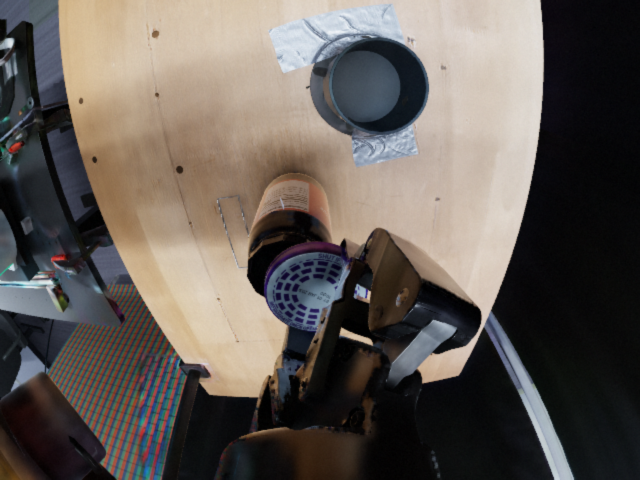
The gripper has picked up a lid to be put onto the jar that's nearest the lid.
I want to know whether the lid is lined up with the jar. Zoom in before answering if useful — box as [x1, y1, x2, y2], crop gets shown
[180, 150, 420, 390]
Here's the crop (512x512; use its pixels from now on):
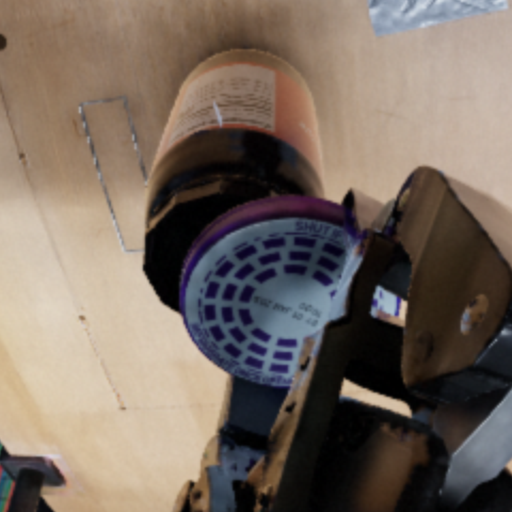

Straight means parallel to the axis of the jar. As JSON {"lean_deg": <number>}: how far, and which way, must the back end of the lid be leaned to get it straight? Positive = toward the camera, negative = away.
{"lean_deg": -6}

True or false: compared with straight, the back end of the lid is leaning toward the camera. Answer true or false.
true

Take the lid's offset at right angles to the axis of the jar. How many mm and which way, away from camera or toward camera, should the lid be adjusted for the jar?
7 mm away from the camera.

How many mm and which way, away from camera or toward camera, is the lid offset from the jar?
7 mm toward the camera.
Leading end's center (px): (290, 292)
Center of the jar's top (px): (229, 268)
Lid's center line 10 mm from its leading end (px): (291, 312)
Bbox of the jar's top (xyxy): [142, 192, 319, 331]
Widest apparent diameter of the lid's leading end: 218 px
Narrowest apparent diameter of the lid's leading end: 176 px
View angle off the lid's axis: 36 degrees
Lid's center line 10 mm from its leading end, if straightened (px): (290, 314)
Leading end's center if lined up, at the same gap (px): (225, 306)
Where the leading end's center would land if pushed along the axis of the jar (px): (289, 254)
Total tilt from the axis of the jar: 6 degrees
